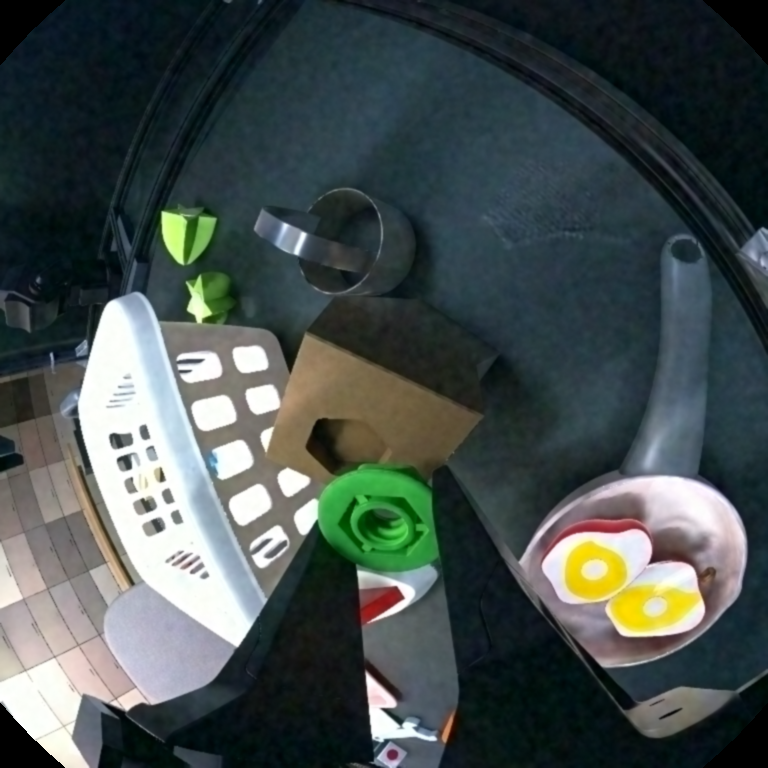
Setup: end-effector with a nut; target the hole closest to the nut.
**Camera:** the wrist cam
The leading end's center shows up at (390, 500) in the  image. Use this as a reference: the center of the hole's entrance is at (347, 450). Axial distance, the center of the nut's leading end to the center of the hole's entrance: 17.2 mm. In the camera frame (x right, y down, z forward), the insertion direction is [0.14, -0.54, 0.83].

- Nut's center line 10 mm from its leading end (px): (383, 523)
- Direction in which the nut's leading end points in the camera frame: [0.17, -0.31, 0.94]
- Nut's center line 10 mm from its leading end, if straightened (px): (385, 529)
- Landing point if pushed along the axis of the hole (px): (397, 457)
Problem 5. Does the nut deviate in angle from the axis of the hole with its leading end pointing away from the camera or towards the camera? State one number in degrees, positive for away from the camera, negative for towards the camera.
14
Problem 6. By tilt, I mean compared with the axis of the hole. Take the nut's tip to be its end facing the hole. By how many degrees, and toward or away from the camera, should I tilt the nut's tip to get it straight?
14 degrees, toward the camera.
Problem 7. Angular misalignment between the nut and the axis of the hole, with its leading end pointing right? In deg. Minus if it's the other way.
5
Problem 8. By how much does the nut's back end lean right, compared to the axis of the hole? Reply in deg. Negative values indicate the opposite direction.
-5
